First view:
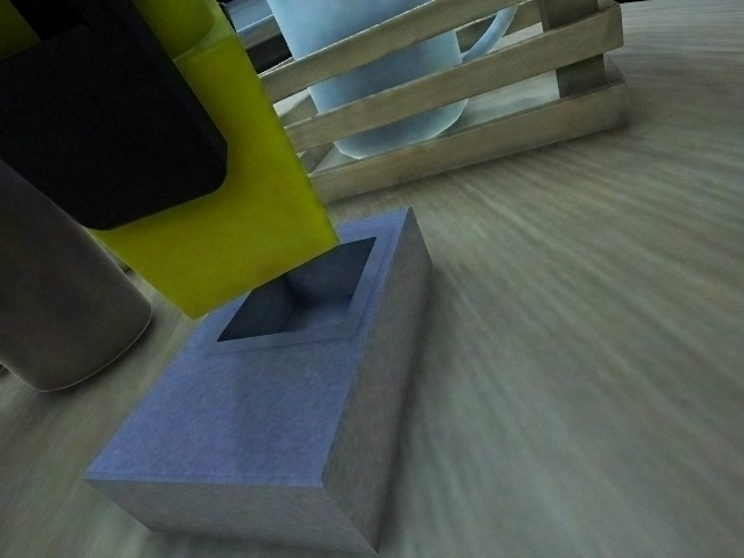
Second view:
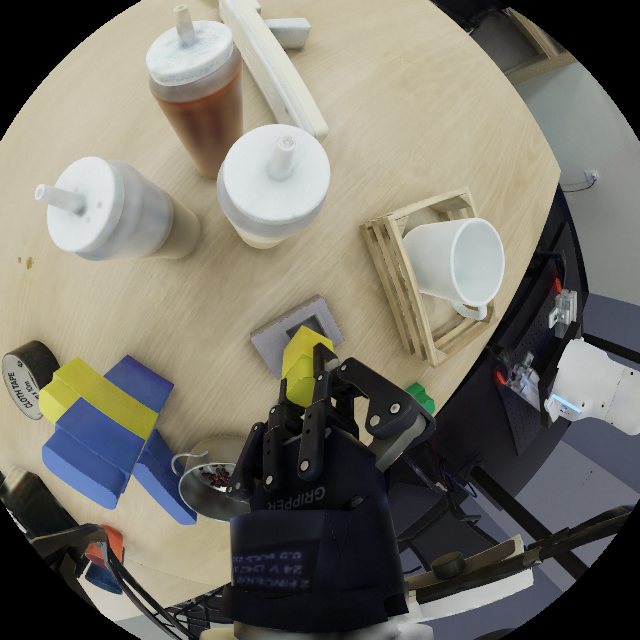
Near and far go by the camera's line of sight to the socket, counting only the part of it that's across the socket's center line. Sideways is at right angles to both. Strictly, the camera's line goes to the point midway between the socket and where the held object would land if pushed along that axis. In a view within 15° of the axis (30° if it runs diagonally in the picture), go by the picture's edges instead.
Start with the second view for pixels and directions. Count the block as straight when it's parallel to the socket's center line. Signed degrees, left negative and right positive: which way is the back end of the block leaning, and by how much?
-11°
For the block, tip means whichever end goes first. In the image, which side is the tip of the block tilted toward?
Right
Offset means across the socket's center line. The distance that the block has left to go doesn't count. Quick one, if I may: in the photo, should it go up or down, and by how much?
Up, 2.1 mm
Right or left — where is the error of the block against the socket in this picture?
Left
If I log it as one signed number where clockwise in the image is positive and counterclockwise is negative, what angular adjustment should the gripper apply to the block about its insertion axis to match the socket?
31°
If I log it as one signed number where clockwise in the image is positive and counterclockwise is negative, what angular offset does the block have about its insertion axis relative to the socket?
-31°
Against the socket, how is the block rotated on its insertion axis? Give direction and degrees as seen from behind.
Anticlockwise 31°
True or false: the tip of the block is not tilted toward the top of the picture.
False
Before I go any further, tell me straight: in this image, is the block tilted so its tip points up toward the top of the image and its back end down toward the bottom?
Yes
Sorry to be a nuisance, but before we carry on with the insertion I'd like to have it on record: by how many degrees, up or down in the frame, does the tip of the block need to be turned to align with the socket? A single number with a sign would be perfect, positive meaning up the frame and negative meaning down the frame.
-16°
